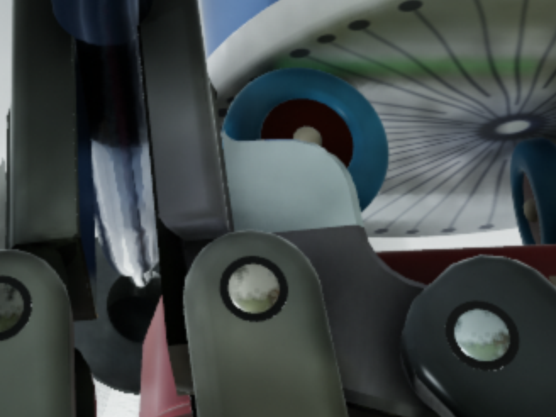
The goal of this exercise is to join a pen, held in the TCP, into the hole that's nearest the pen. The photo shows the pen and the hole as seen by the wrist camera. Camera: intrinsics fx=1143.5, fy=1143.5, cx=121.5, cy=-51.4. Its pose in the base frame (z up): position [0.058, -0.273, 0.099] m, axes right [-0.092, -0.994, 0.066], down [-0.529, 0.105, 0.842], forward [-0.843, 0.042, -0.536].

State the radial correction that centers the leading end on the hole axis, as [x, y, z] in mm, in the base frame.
[-0.1, -0.5, 3.0]

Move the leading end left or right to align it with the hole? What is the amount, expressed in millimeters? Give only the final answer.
1.7 mm right

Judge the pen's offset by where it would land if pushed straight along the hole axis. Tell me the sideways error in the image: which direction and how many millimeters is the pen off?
Left, 1.7 mm

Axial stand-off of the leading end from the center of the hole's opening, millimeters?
6.3 mm

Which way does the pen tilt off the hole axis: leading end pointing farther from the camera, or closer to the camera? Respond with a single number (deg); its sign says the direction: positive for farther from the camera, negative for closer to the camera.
-1

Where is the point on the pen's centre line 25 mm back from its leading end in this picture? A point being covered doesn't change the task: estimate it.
(132, 214)

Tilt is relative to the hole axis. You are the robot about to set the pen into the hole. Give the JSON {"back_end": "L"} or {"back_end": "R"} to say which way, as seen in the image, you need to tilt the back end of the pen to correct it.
{"back_end": "R"}

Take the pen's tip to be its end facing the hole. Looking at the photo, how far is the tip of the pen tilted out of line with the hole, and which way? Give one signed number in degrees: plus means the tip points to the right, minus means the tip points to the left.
9°

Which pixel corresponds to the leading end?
(140, 276)

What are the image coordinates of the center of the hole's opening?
(141, 305)

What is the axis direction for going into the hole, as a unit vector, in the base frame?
[-0.98, 0.17, 0.00]

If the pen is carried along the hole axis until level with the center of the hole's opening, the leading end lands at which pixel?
(137, 287)

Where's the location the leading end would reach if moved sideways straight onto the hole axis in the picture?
(145, 294)
